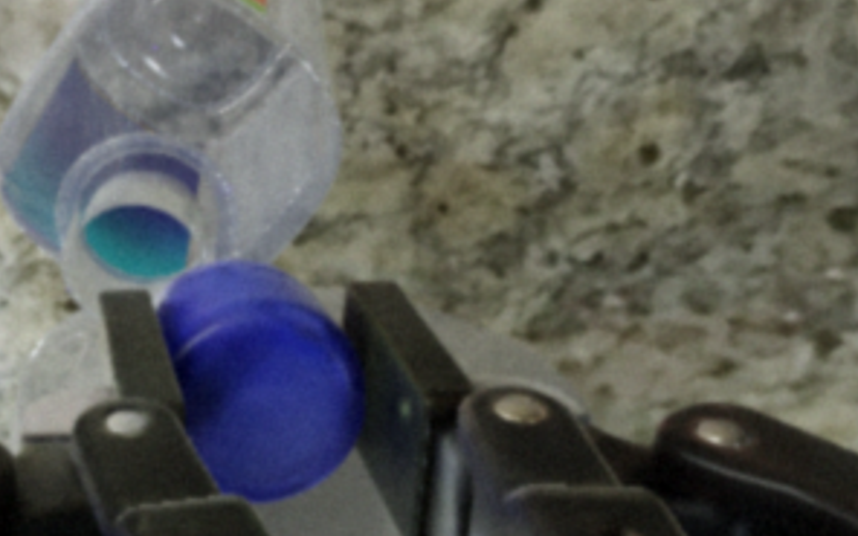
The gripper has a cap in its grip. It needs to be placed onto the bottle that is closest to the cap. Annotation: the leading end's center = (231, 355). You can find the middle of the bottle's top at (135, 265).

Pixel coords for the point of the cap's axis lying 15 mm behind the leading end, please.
(250, 389)

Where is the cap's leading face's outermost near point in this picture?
(243, 258)

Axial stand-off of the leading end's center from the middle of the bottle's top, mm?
14.6 mm

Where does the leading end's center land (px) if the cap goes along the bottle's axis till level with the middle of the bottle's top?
(234, 311)

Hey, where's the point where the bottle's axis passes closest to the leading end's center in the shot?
(125, 305)

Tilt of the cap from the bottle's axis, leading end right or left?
Left

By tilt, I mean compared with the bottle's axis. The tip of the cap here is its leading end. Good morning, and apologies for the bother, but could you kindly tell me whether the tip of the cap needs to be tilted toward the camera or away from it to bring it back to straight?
Toward

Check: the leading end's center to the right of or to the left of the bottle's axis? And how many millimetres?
Right, 17.1 mm

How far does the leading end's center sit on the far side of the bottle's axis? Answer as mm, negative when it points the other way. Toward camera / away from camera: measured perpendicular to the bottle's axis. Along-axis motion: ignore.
5.8

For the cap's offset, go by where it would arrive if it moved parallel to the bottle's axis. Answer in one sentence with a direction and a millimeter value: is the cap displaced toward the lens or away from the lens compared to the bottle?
It is displaced 5.8 mm away from the lens.
